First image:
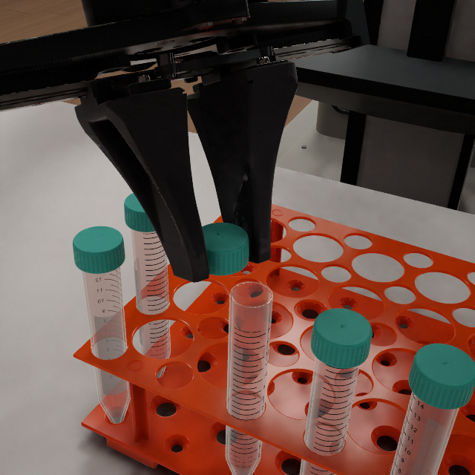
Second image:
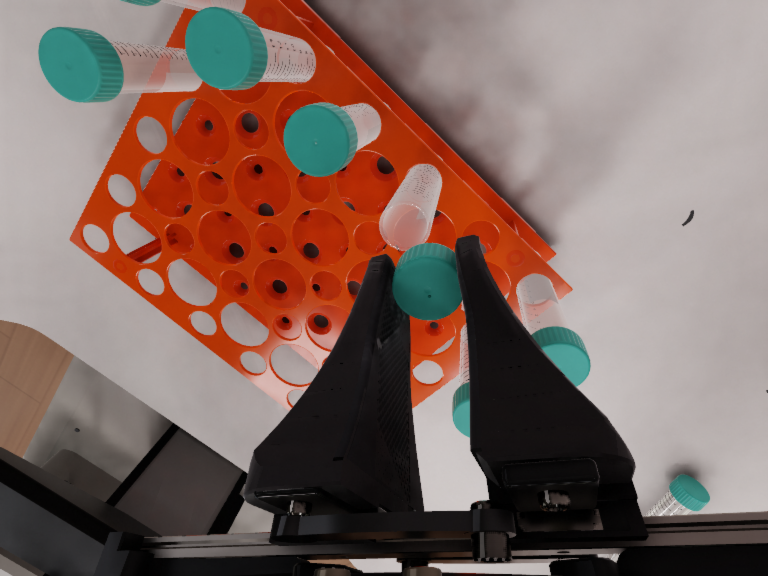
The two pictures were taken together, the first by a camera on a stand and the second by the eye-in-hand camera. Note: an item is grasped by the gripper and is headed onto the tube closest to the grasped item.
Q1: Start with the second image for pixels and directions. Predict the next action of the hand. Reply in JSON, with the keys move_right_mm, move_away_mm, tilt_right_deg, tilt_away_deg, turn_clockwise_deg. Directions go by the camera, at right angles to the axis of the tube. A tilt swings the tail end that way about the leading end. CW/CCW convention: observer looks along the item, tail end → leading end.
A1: {"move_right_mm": -12.1, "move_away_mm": -9.5, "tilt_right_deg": -1, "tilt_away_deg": 0, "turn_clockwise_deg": 0}

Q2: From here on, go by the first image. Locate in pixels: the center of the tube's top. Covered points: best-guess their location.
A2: (251, 294)

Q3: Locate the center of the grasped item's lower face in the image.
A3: (221, 259)

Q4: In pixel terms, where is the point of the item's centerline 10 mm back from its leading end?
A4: (220, 237)

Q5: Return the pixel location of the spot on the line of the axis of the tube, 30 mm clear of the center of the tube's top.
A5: (254, 229)

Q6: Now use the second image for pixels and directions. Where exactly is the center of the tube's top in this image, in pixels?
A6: (404, 226)

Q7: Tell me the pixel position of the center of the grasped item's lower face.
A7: (429, 275)

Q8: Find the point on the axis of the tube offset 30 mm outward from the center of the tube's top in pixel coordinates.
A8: (389, 261)

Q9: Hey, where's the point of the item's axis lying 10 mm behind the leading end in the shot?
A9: (427, 289)

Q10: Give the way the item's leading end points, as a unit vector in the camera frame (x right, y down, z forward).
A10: [0.16, -0.44, 0.88]

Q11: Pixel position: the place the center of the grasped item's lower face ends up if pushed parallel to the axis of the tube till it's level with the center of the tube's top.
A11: (432, 263)

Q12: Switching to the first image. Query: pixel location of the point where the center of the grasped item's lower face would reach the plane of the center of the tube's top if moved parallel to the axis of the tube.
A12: (220, 278)
